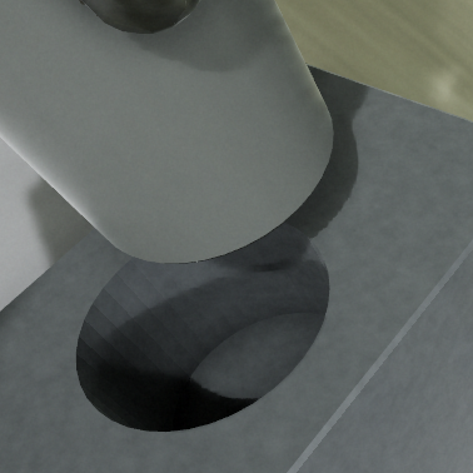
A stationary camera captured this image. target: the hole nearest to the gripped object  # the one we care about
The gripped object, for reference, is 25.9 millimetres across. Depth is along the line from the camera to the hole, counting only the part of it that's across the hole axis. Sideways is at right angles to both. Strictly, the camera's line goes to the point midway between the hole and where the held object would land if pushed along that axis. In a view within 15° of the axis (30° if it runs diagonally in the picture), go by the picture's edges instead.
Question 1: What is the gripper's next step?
Tilt the gripped object's tail end 4° right and 3° farther from the camera, pivoting on its leading end. Move the gripped object 9.8 mm left and 6.8 mm closer to the camera. Then push it straight in.
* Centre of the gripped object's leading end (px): (215, 162)
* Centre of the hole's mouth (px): (203, 312)
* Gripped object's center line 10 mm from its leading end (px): (164, 91)
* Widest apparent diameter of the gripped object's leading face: 256 px
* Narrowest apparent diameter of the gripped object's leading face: 168 px
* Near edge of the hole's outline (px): (259, 399)
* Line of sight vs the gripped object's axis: 50°
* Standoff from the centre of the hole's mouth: 11.0 mm
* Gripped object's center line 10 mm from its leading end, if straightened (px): (168, 86)
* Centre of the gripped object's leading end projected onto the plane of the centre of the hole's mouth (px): (256, 229)
